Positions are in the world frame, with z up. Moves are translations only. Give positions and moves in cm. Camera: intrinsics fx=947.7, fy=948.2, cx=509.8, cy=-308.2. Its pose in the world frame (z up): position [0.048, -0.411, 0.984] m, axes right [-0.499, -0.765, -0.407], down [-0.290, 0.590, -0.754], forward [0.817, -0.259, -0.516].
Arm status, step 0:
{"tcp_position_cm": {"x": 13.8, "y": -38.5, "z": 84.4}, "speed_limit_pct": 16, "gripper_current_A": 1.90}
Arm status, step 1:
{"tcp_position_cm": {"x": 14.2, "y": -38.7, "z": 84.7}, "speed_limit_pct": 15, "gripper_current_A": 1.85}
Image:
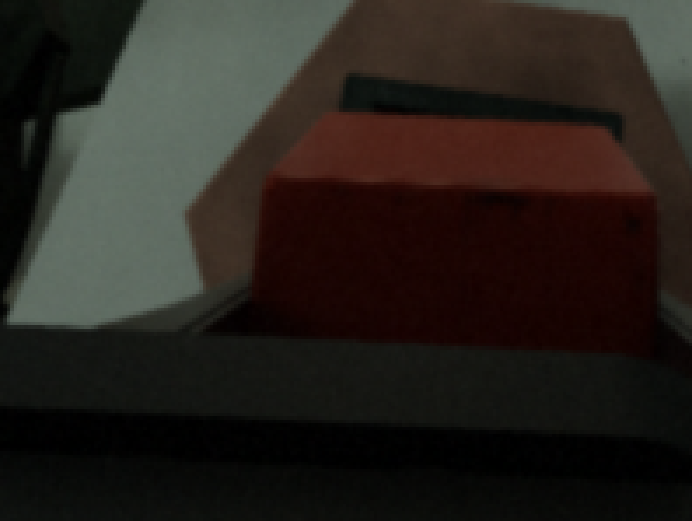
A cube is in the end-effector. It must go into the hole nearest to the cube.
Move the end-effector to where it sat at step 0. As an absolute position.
{"x": 13.8, "y": -38.5, "z": 84.4}
